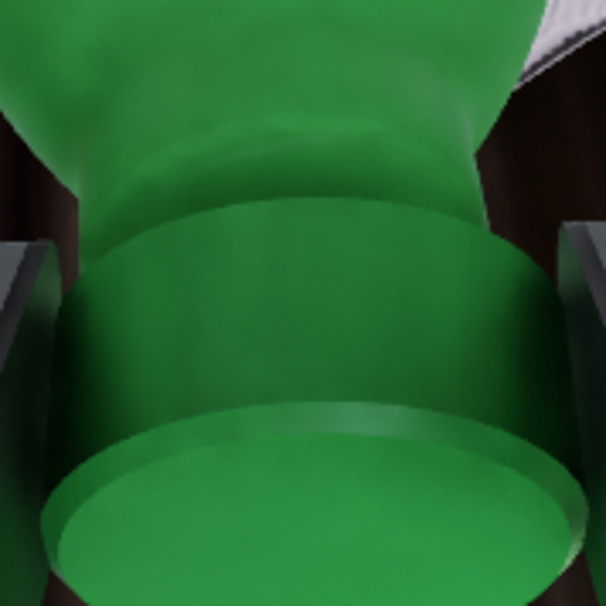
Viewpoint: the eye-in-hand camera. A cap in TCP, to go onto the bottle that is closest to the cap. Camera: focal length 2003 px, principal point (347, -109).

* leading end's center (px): (311, 342)
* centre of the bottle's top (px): (288, 277)
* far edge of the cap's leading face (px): (326, 461)
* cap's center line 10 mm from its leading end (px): (313, 460)
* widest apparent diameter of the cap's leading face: 511 px
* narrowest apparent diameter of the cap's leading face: 265 px
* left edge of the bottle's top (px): (85, 302)
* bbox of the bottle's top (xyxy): [85, 133, 487, 404]

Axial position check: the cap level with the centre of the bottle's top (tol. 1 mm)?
no
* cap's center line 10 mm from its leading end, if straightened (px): (323, 448)
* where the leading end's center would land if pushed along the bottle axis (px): (302, 262)

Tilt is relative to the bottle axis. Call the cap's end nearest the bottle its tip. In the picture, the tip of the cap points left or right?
right

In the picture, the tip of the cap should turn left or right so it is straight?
left

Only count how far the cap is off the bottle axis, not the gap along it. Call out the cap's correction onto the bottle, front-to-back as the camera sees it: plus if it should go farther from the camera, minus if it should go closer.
+1.7 mm

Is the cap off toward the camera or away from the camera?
toward the camera

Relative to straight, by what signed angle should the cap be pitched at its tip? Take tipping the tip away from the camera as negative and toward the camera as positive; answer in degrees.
-9°

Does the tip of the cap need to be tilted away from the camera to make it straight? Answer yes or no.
yes
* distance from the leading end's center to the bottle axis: 2.1 mm
